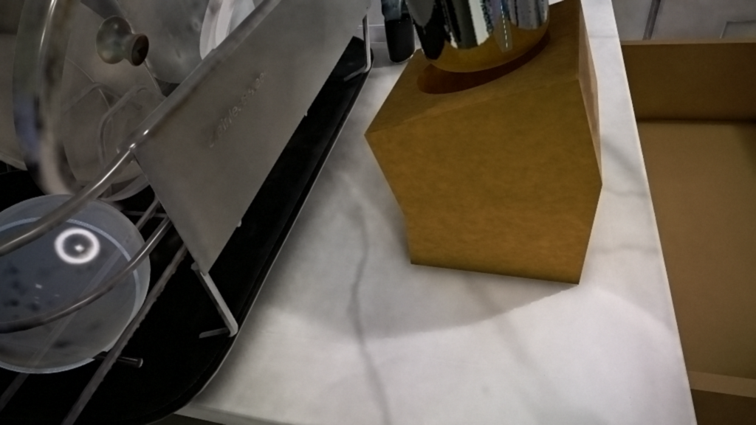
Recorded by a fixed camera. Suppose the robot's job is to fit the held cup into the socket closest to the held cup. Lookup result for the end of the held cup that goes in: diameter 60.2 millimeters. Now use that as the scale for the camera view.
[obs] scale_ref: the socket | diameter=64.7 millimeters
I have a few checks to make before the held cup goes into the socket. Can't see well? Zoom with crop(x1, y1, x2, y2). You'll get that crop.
crop(370, 0, 660, 290)
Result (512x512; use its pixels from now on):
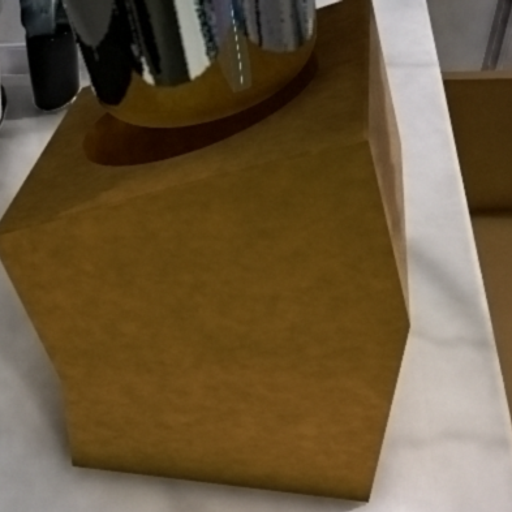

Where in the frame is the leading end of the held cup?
(203,75)

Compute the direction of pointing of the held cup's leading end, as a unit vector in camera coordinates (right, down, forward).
[0.32, 0.69, 0.64]

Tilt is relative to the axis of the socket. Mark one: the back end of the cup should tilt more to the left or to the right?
left

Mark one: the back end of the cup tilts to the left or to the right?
right

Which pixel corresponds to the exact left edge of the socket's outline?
(81,147)

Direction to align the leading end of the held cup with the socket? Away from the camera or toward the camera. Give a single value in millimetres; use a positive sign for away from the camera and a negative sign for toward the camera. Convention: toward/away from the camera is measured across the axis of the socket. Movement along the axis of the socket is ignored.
-2

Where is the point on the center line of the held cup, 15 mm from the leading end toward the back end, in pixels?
(193,21)

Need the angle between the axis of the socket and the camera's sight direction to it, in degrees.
71

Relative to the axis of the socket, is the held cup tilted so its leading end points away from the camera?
Yes

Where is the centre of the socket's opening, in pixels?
(194,102)

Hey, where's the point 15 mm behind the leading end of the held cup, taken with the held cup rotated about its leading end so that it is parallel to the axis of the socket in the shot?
(186,21)

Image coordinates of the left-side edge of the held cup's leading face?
(105,105)

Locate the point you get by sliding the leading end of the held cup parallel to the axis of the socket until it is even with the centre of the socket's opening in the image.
(209,94)
